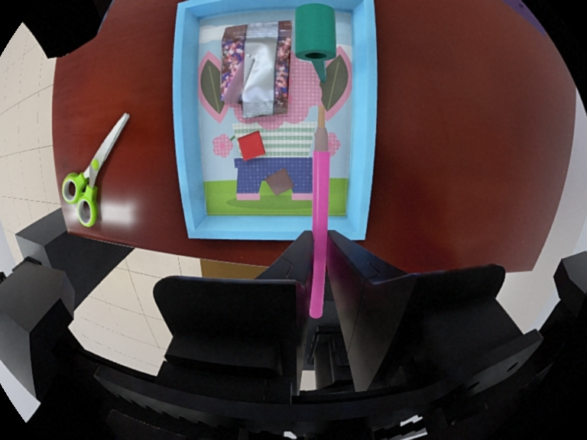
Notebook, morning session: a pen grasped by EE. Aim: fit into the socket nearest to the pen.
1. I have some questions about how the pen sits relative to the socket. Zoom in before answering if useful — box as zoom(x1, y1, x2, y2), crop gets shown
zoom(220, 20, 390, 190)
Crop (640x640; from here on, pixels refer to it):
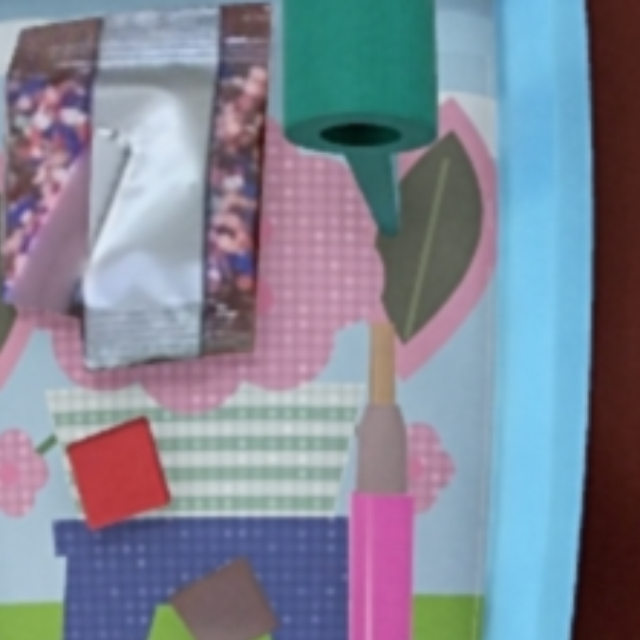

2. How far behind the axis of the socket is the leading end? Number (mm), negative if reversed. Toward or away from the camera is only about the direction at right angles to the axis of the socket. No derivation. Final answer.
-2.6

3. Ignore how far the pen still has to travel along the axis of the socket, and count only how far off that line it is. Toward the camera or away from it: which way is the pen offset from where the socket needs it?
Toward
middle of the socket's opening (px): (360, 135)
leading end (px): (381, 323)
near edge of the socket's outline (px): (360, 123)
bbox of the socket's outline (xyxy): [318, 123, 402, 146]
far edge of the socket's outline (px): (361, 146)
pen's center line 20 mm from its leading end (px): (382, 502)
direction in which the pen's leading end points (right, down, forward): [-0.01, -0.93, -0.37]
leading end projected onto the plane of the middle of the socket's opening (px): (381, 129)
